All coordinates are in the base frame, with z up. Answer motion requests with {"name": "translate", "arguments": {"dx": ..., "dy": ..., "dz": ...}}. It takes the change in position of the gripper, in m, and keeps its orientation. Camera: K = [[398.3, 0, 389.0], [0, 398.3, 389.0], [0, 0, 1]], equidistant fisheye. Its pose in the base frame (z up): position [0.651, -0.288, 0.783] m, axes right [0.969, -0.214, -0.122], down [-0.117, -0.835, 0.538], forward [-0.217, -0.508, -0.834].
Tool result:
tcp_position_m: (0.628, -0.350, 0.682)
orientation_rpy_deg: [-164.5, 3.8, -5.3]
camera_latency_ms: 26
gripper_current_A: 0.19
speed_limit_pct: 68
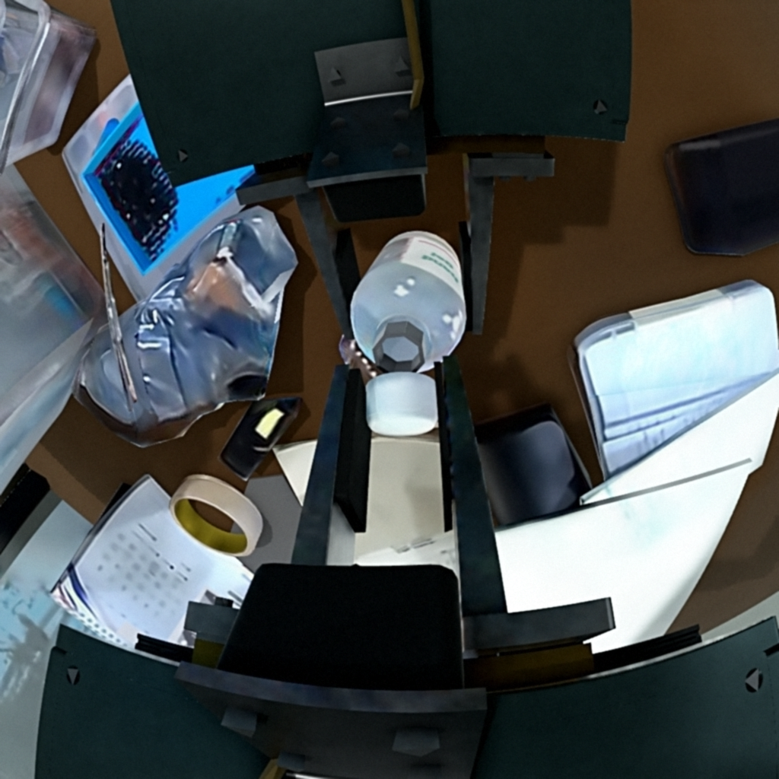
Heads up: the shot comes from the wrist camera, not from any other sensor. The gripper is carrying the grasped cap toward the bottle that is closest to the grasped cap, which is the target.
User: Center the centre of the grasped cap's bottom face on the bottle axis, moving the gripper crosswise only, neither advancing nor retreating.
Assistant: {"name": "translate", "arguments": {"dx": 0.000, "dy": 0.007, "dz": 0.000}}

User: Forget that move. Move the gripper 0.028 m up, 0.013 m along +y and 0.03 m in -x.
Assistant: {"name": "translate", "arguments": {"dx": -0.030, "dy": 0.013, "dz": 0.028}}
